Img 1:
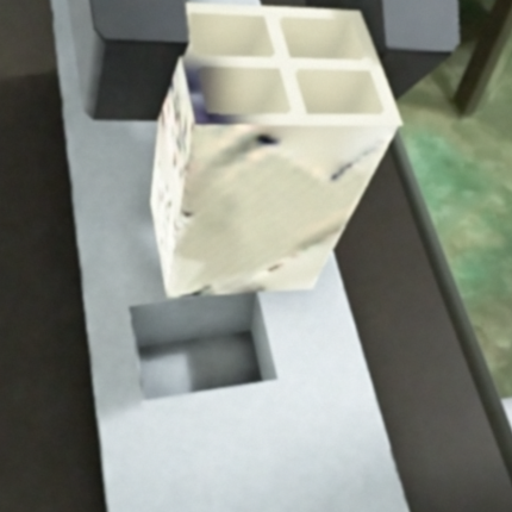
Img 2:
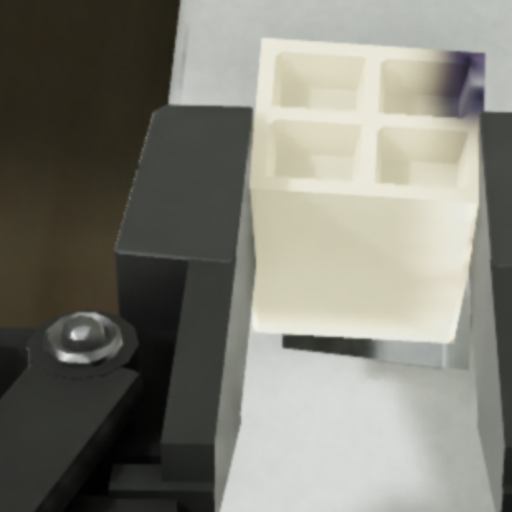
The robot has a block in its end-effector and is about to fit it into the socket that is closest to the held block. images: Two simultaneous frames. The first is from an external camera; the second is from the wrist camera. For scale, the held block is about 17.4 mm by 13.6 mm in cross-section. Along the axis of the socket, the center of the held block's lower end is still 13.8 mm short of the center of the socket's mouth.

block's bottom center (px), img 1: (232, 243)
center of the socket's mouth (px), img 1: (201, 342)
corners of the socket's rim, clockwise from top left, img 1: (128, 306), (257, 288), (278, 379), (141, 400)
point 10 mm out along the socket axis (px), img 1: (201, 302)
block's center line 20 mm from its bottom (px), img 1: (273, 103)
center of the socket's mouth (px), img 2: (379, 292)
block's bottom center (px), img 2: (357, 268)
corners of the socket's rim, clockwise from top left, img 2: (291, 215), (471, 239), (469, 370), (281, 347)
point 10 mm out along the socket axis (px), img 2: (400, 244)
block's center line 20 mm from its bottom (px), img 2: (367, 146)
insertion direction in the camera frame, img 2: [-0.23, 0.46, 0.86]
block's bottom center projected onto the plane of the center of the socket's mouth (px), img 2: (330, 334)
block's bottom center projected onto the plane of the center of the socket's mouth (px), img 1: (228, 305)

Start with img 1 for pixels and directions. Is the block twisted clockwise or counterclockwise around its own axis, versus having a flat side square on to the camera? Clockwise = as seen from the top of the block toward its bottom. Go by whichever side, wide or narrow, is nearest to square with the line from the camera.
counterclockwise

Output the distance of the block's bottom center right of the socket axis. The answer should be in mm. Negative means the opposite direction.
3.5

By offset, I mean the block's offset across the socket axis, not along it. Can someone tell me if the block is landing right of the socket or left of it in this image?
It's landing right of it.

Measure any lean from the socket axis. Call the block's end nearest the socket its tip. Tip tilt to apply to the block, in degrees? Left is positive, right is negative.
-8°

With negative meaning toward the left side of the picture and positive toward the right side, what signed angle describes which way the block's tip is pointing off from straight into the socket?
-8°

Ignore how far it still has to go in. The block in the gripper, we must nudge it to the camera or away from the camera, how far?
To the camera, 5.9 mm.

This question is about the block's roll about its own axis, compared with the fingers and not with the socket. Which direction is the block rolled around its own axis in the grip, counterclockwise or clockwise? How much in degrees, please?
clockwise, 1°
